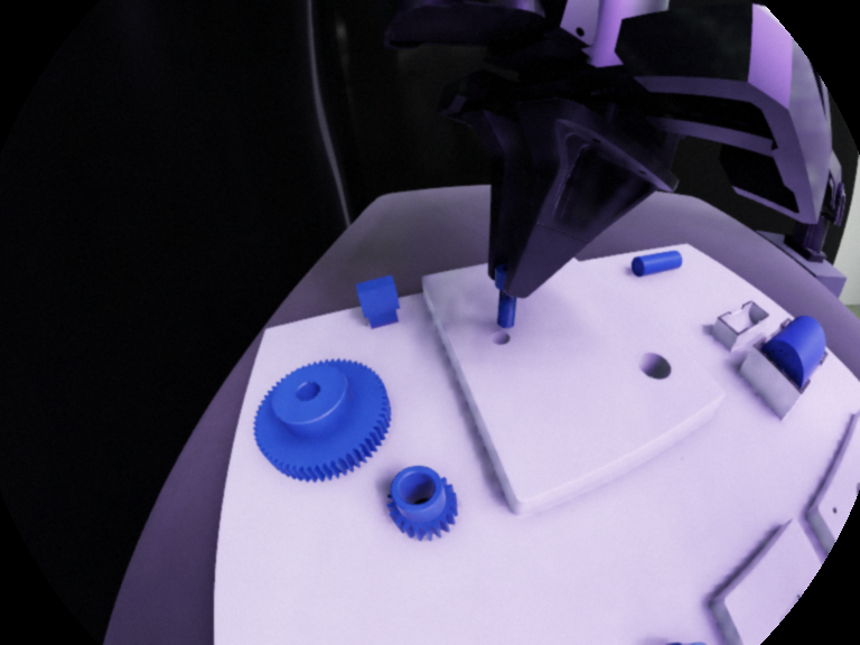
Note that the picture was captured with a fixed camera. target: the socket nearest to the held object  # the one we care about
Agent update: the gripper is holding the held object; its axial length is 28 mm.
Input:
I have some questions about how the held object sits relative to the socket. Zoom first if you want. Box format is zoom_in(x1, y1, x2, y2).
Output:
zoom_in(450, 270, 570, 390)
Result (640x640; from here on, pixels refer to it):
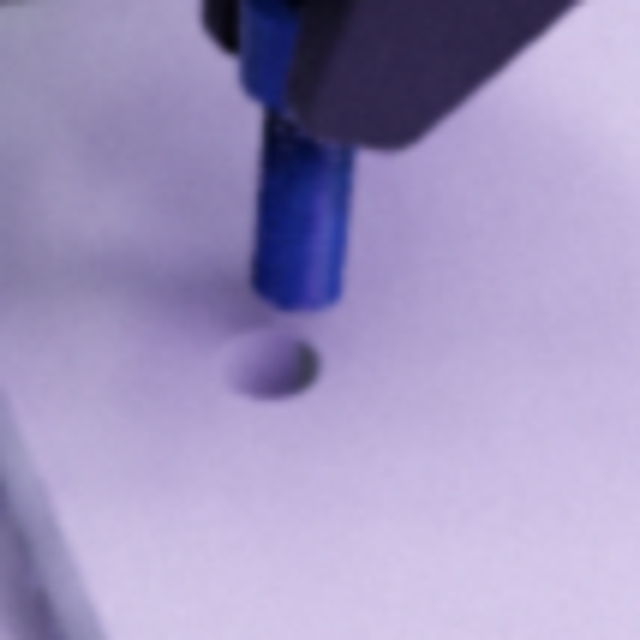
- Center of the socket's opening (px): (267, 363)
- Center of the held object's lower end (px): (296, 288)
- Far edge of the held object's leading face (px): (296, 263)
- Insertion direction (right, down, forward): [0.12, 0.80, 0.59]
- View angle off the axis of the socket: 51 degrees
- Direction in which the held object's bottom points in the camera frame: [0.07, 0.83, 0.56]
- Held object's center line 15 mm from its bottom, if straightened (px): (299, 144)
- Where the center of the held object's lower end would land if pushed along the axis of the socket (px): (295, 312)
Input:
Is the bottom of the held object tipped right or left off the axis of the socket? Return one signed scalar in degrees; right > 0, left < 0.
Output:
-2
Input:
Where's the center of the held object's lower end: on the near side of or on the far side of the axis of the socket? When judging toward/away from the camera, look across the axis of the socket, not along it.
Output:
Far side
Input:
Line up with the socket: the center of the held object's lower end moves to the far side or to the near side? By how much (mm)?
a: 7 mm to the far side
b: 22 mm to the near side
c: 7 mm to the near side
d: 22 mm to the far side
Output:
c
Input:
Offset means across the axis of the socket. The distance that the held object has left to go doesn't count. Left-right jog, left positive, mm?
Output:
2 mm
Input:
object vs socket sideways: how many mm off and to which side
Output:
2 mm, right
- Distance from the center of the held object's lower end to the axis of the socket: 8 mm
